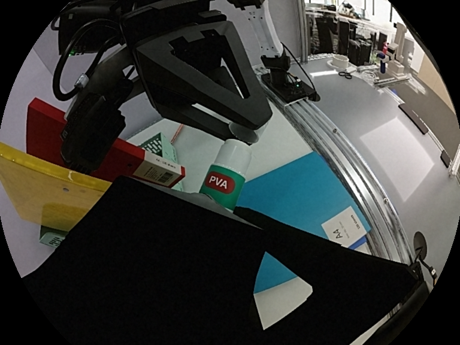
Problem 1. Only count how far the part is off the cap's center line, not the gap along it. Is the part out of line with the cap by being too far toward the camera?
Yes
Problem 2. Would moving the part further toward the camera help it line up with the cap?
No
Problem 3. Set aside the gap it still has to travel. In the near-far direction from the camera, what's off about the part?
It's too near the camera.
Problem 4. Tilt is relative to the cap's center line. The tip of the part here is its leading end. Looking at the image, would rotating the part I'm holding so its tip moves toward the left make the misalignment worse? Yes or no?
Yes
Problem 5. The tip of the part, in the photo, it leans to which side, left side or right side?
left
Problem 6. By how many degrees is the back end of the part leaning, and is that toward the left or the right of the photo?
9°, toward the right.
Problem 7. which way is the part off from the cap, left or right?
right
